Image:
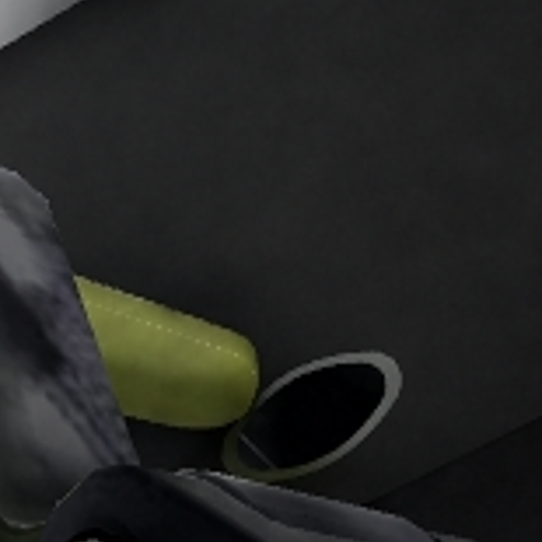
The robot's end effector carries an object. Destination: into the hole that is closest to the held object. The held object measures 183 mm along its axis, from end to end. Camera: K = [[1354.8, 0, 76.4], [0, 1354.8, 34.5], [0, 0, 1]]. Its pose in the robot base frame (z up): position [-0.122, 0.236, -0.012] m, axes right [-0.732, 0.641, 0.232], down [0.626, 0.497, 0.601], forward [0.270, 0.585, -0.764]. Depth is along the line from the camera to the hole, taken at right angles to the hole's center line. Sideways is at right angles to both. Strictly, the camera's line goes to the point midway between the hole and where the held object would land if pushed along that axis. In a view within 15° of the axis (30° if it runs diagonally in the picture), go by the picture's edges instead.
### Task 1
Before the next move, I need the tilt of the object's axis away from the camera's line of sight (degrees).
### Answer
46°
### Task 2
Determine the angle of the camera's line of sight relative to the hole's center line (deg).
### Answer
33°
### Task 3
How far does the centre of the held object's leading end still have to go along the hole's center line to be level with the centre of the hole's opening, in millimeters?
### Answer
2.0 mm
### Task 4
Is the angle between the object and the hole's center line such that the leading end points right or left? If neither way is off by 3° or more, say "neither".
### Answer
right
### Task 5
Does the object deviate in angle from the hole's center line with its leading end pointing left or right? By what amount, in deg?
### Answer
right, 22°
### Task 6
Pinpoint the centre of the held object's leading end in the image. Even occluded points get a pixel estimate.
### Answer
[233, 388]
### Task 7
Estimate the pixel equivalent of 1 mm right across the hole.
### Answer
10.1
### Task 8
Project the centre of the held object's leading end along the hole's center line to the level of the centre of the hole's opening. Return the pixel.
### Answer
[241, 396]
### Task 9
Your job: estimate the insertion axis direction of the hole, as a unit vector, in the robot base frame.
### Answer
[0.19, 0.98, 0.00]
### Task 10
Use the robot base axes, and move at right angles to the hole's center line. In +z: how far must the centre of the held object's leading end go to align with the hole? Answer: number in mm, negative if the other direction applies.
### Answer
5.7
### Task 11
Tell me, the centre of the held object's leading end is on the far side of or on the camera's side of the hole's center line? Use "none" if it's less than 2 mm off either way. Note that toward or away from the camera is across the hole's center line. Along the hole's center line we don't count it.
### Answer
far side
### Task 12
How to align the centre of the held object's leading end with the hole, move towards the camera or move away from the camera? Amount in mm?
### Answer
towards, 7.1 mm
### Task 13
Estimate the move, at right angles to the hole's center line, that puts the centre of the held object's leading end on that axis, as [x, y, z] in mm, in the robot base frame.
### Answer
[-5.6, 1.1, 5.7]
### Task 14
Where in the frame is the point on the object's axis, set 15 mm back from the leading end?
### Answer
[123, 357]
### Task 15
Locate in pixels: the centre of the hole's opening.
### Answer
[310, 415]
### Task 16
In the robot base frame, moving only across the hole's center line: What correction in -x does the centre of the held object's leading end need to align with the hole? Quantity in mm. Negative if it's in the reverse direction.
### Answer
5.6
